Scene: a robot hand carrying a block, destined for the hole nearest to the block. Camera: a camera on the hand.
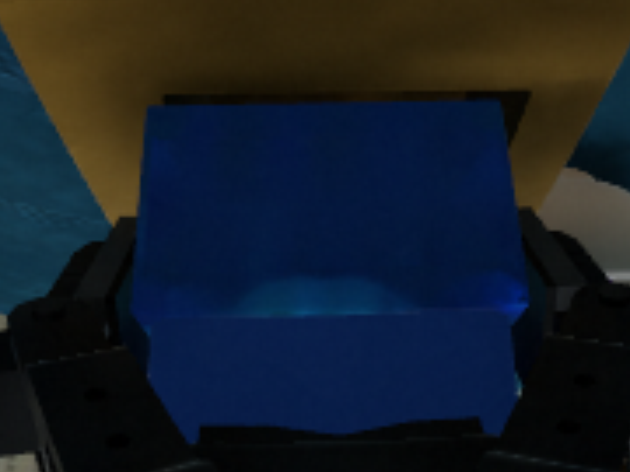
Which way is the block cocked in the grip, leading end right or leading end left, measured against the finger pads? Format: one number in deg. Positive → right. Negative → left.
0

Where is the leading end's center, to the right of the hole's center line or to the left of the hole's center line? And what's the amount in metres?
Left, 0.0045 m

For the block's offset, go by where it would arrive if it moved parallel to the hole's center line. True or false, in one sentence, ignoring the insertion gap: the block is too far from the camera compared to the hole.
False, it is not too far from the camera.

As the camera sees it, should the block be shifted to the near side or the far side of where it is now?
the far side

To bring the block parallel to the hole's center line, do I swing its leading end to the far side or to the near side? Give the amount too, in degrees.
0°

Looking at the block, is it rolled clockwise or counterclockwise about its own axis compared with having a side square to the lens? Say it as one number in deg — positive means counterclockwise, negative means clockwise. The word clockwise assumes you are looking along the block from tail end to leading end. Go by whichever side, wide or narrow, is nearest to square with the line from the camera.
-1
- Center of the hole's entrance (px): (344, 175)
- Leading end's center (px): (323, 181)
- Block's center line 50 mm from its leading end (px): (329, 425)
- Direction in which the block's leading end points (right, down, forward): [-0.02, -0.84, 0.54]
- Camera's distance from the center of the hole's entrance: 17.4 cm
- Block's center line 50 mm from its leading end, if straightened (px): (327, 425)
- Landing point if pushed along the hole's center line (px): (323, 168)
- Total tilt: 1°
